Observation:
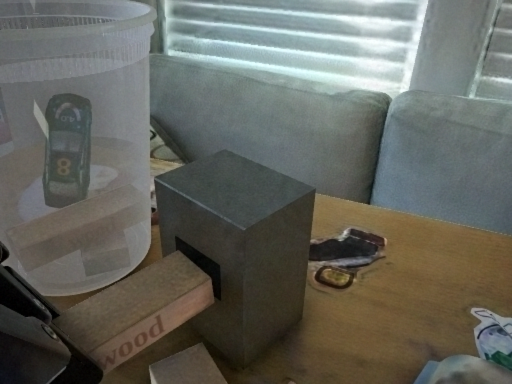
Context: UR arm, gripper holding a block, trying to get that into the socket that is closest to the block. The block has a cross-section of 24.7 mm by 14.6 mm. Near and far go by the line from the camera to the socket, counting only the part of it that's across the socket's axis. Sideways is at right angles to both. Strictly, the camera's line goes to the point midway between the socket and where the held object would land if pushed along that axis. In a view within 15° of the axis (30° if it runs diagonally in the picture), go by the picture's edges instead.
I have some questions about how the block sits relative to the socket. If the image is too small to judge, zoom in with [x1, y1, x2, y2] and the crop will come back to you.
[80, 104, 360, 384]
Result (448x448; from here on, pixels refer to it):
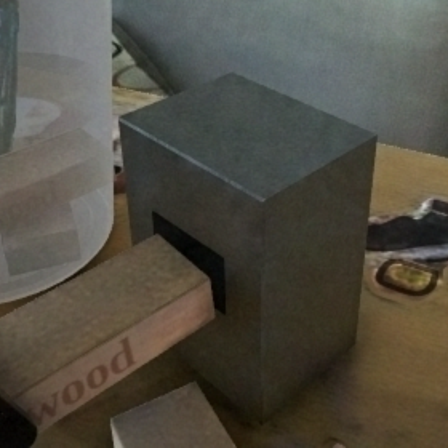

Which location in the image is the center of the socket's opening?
(188, 261)

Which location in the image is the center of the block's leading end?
(186, 274)

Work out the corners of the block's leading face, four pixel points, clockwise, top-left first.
(157, 232), (210, 277), (216, 318), (164, 271)

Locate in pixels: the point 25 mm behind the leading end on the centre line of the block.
(103, 323)

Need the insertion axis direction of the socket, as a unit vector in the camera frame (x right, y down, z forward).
[0.68, -0.35, 0.64]

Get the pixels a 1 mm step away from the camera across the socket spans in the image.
1.7

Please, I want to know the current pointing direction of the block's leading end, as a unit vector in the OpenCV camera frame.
[0.75, -0.38, 0.54]

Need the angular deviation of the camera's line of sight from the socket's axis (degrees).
62

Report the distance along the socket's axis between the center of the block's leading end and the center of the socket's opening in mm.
4.7 mm

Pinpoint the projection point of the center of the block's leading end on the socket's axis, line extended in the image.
(174, 269)

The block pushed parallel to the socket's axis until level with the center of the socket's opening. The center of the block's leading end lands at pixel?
(199, 266)

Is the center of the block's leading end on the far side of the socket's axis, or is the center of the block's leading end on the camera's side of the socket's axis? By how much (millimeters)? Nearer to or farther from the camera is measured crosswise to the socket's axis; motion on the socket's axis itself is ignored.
4.3 mm to the camera's side

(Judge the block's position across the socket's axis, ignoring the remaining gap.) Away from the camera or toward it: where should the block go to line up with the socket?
Away from it

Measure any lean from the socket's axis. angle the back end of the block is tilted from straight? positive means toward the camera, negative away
-7°

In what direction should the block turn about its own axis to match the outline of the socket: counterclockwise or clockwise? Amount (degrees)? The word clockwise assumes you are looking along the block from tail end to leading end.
1° clockwise

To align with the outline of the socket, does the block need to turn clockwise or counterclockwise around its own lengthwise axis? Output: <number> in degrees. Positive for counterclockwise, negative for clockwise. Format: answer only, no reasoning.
-1
